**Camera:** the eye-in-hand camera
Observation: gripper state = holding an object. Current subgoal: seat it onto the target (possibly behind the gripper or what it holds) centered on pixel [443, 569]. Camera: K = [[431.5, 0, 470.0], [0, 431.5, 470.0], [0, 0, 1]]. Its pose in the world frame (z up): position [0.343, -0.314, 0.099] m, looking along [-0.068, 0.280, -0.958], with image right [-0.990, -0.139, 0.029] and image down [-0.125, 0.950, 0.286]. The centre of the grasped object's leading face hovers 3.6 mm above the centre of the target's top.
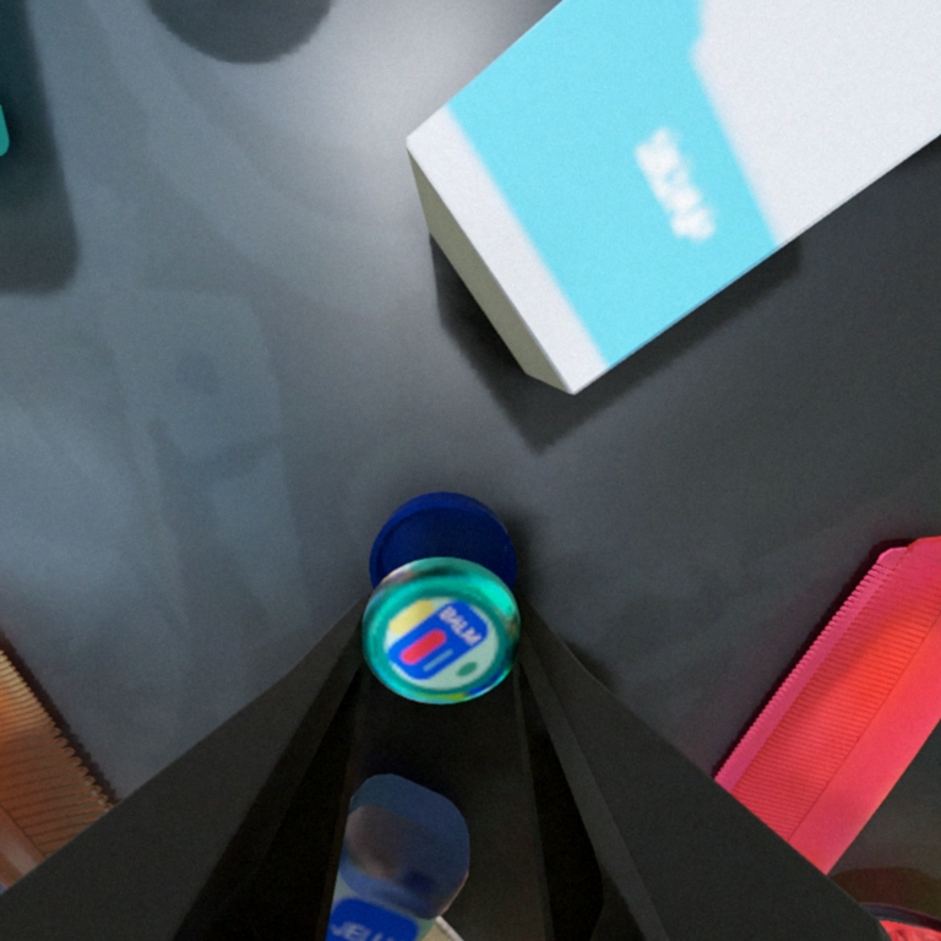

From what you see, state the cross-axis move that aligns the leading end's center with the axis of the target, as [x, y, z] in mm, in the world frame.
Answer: [1.5, -12.5, 0.0]

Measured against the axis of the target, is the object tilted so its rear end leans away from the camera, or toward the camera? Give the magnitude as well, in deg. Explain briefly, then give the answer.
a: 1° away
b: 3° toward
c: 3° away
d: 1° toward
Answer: If it were straight, the object would be seen about 36° from end-on
It's seen about 39° from end-on
Its rear end leans 39 - 36 = 3° away from the camera, so its leading end points toward the camera
Answer: c

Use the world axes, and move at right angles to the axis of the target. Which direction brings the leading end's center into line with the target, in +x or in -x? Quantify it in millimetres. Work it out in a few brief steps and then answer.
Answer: Move right ≈ -0.6 mm, along [-1.00, -0.07, 0.00]
Move away from the camera ≈ -12.6 mm, along [-0.07, 1.00, 0.00]
x: -0.6 × -1.0 + -12.6 × -0.07 = 1.5 mm
Answer: 1.5 mm +x

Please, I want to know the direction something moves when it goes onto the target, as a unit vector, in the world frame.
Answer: [0.00, 0.00, -1.00]

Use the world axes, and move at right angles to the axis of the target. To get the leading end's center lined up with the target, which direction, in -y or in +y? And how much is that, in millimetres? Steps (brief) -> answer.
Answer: Move right ≈ -0.6 mm, along [-1.00, -0.07, 0.00]
Move away from the camera ≈ -12.6 mm, along [-0.07, 1.00, 0.00]
y: -0.6 × -0.07 + -12.6 × 1.0 = -12.6 mm
Answer: 12.6 mm -y

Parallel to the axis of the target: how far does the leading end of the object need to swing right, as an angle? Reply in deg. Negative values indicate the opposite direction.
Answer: 1

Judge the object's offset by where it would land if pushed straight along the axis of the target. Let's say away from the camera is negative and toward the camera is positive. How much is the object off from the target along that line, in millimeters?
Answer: -12.6 mm

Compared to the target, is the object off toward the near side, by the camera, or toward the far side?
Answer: Toward the far side, 12.6 mm.

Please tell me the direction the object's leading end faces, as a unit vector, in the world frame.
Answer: [0.02, -0.04, -1.00]
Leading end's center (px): (442, 625)
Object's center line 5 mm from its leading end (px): (441, 639)
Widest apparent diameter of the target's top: 148 px
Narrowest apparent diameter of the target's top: 131 px
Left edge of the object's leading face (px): (364, 622)
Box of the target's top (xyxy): [368, 500, 516, 632]
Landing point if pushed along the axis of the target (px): (442, 615)
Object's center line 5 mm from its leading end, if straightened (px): (441, 639)
